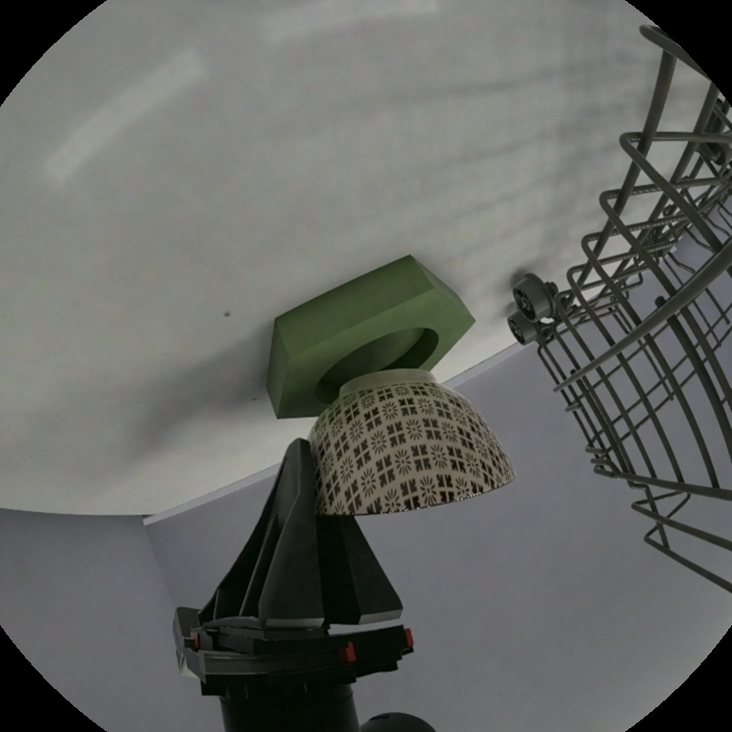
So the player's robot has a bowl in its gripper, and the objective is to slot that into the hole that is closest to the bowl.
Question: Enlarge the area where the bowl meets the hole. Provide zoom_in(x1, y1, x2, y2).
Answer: zoom_in(230, 210, 540, 520)
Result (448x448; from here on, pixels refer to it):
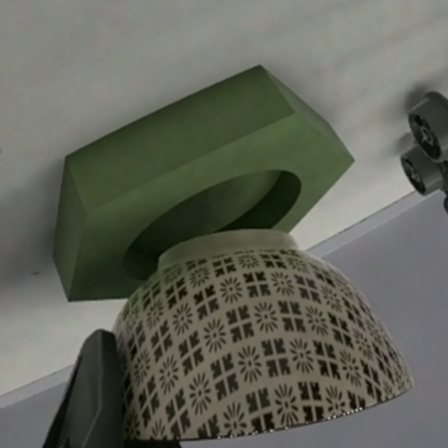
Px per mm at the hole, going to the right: 2.5
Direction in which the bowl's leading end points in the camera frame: [-0.12, -0.94, 0.33]
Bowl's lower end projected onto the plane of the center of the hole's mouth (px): (216,231)
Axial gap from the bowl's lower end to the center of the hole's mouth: 10 mm
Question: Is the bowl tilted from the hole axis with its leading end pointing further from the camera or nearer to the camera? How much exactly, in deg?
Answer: Nearer, 1 deg
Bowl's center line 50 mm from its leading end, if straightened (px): (287,368)
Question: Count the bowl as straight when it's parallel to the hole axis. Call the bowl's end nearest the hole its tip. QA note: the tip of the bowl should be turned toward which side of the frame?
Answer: Left
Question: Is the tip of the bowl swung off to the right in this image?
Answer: Yes.
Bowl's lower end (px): (227,251)
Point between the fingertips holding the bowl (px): (107,352)
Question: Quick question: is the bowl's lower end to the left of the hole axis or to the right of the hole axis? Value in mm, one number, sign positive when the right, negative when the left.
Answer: 1
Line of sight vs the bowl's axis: 75 deg
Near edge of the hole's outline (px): (195,193)
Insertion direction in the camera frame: [-0.42, -0.83, 0.37]
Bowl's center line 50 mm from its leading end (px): (246,382)
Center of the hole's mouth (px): (215,231)
